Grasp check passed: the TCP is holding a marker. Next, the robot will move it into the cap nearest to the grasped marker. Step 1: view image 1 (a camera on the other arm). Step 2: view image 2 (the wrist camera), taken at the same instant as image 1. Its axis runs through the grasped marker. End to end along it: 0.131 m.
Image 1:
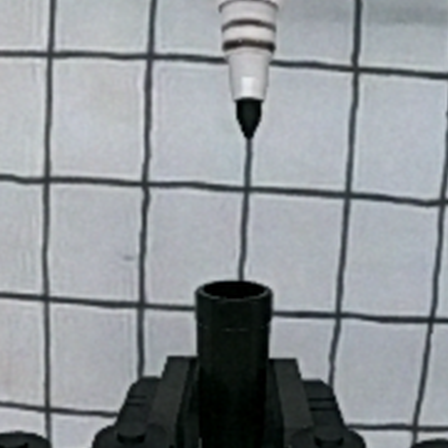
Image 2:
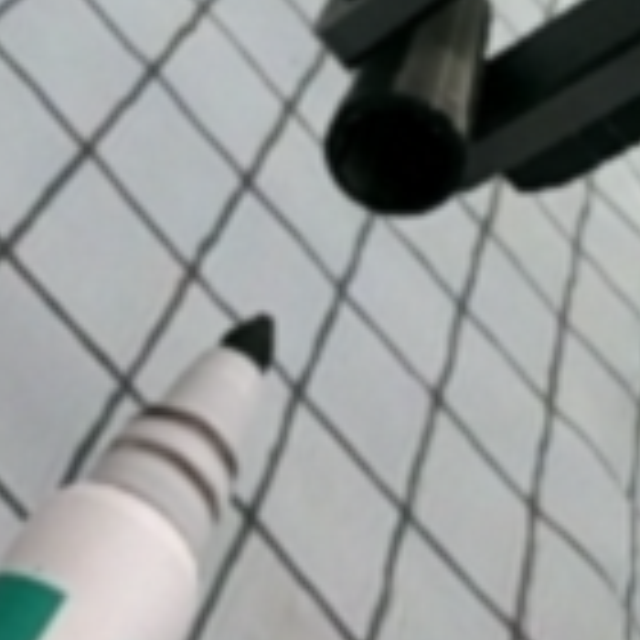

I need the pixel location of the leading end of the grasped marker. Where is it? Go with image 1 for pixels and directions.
[248, 138]

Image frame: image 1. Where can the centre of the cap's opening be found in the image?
[233, 289]

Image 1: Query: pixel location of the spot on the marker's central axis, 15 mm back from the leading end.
[248, 70]

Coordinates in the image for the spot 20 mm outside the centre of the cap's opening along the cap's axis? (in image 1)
[235, 192]

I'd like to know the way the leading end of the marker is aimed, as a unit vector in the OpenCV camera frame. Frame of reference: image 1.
[-0.01, 0.99, -0.11]

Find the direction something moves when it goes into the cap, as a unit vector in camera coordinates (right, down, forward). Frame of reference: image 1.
[0.00, 0.98, 0.18]

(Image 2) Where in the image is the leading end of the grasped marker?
[267, 317]

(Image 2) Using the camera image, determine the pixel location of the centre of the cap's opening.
[393, 158]

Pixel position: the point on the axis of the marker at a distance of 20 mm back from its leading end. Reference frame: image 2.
[176, 461]

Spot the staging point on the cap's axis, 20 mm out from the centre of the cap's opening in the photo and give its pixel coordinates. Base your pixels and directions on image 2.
[363, 248]

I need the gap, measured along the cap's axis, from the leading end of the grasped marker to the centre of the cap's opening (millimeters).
30

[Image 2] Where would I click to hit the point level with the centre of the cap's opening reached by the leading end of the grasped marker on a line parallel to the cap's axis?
[325, 174]

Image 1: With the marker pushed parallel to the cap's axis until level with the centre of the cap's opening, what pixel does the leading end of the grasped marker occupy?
[246, 279]

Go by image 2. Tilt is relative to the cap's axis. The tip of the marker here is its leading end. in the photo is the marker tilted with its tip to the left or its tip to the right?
right

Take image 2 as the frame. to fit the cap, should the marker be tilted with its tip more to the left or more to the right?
left

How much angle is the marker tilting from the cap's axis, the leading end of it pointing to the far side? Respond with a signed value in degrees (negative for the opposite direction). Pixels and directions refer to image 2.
-14

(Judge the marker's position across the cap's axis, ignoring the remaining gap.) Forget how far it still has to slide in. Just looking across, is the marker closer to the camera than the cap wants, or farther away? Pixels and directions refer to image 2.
farther away
